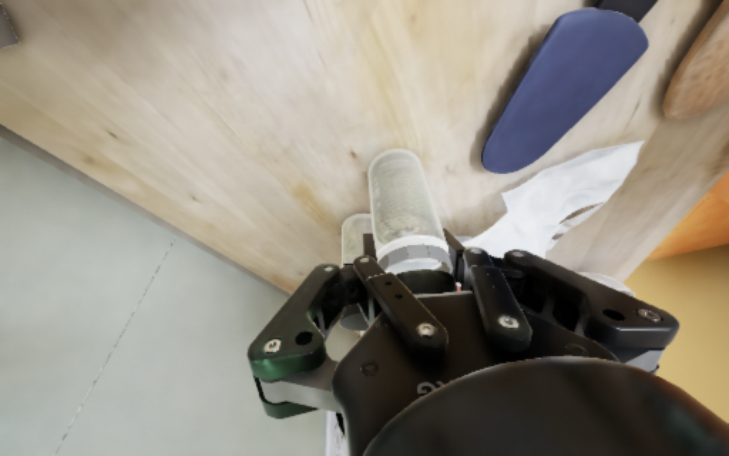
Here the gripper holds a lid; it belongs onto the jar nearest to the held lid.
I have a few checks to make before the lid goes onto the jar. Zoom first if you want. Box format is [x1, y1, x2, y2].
[330, 210, 480, 360]
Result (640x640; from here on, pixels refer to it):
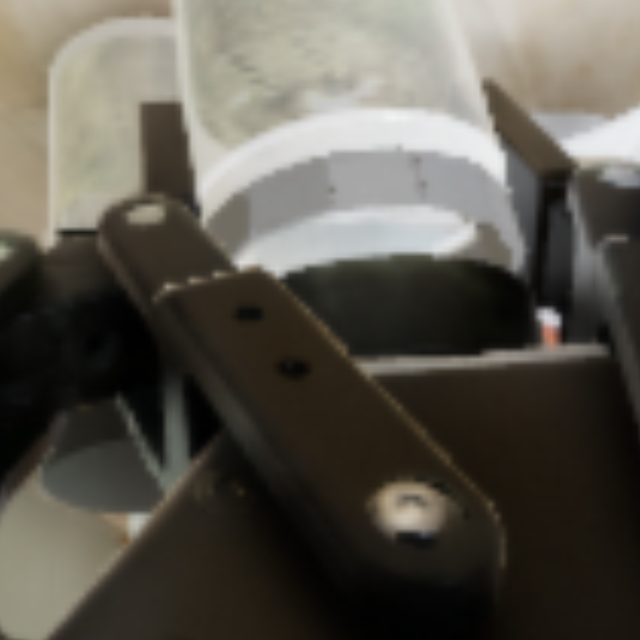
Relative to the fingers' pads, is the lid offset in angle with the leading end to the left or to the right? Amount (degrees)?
Unclear from this view: somewhere between 7 degrees left and 40 degrees right. I'd look again from closer, or from another side.
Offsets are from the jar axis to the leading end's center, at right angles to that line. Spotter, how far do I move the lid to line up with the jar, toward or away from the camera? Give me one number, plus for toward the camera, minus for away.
+7.8 mm
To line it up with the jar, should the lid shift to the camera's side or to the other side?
the camera's side
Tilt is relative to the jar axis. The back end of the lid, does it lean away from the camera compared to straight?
Yes
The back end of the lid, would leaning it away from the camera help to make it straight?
No
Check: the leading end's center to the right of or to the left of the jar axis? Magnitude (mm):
left, 2.4 mm
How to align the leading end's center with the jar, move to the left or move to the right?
right
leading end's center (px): (355, 331)
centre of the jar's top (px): (363, 285)
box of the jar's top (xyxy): [209, 202, 521, 351]
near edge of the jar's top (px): (347, 205)
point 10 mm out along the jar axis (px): (377, 351)
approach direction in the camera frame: [-0.06, -0.77, 0.64]
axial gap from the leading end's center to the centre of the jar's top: 3.1 mm
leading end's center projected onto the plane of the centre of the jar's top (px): (351, 311)
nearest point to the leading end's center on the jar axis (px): (367, 305)
